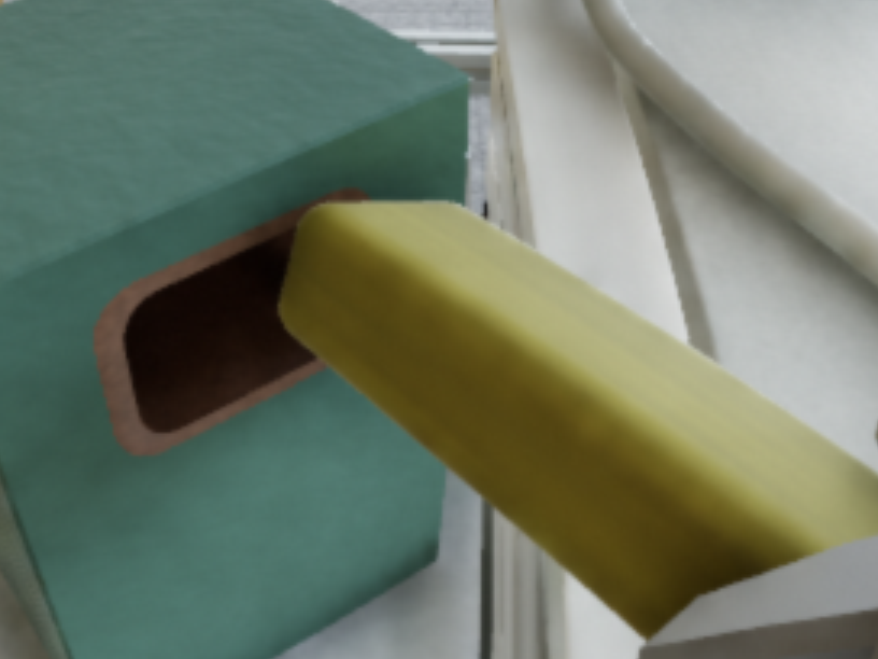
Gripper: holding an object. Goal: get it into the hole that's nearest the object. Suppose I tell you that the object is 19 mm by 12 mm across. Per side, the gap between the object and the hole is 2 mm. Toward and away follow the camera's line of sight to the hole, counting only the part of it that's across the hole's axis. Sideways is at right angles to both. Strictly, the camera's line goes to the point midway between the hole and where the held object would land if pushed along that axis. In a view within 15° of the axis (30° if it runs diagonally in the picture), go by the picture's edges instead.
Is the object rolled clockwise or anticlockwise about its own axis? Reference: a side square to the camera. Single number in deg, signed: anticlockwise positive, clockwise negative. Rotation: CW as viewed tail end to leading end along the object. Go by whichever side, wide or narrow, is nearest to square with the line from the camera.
27
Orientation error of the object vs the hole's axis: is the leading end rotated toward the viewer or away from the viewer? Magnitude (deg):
Away, 4°
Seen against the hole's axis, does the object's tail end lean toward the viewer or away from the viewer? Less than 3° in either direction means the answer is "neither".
Toward
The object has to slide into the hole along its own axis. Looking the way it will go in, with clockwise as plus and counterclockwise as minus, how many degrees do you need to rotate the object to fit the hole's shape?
-23°
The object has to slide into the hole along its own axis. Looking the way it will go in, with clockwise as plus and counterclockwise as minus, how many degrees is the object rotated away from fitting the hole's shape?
+23°
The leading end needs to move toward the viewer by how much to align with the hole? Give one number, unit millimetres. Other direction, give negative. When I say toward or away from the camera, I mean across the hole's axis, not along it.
2.8
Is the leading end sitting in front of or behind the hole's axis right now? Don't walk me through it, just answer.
Behind
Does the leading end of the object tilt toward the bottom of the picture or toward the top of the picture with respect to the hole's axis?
Down
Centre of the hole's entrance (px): (248, 325)
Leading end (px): (361, 255)
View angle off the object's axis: 47°
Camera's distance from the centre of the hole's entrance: 9.2 cm
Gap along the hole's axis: 2.0 mm
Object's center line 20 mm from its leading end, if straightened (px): (519, 385)
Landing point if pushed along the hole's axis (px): (347, 244)
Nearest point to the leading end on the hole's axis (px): (260, 337)
